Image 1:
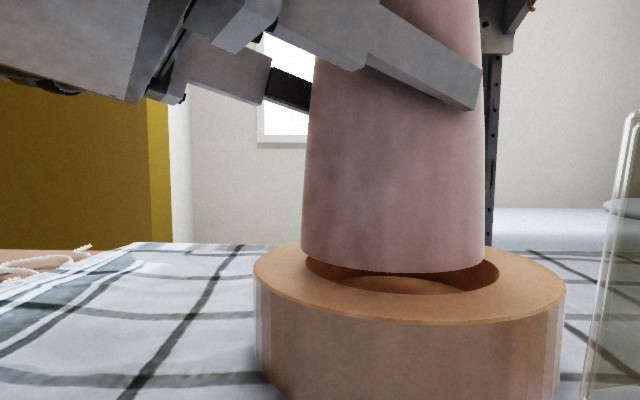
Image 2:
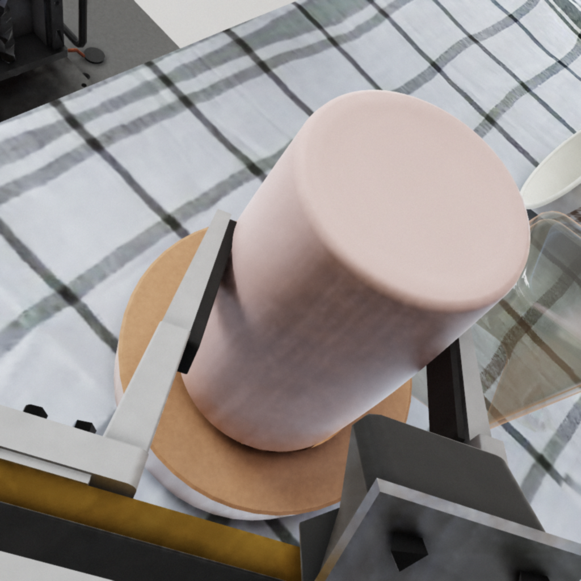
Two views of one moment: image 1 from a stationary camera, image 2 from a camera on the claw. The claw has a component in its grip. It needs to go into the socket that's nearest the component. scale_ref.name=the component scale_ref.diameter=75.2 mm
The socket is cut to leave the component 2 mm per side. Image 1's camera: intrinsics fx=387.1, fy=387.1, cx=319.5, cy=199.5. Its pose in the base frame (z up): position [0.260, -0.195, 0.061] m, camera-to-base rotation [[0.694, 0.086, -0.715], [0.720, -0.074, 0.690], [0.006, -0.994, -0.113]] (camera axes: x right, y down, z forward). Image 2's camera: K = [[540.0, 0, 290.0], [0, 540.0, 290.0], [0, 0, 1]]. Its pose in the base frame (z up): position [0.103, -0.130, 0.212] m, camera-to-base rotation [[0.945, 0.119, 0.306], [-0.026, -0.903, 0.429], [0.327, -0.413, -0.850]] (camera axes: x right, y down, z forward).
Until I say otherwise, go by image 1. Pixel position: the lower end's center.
(388, 248)

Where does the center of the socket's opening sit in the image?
(397, 261)

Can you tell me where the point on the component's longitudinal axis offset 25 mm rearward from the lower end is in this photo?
(390, 190)

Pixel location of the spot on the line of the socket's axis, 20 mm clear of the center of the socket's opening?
(399, 215)

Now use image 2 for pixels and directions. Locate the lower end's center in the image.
(275, 352)

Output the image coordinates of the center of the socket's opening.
(278, 350)

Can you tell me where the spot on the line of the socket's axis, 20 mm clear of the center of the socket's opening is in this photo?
(294, 333)

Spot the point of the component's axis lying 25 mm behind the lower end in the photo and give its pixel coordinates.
(296, 328)

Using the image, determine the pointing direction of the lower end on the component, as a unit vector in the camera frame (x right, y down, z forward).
[-0.32, 0.43, 0.84]

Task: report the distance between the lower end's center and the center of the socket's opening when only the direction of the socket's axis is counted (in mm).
5.6

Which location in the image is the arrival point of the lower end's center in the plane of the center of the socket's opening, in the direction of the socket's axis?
(271, 356)

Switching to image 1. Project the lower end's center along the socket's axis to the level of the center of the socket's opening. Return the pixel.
(388, 261)

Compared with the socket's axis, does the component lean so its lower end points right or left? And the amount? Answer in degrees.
0°

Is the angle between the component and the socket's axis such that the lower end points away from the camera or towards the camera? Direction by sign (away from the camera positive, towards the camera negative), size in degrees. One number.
-1

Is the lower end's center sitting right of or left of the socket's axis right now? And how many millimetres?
4.1 mm left

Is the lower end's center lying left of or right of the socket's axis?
left
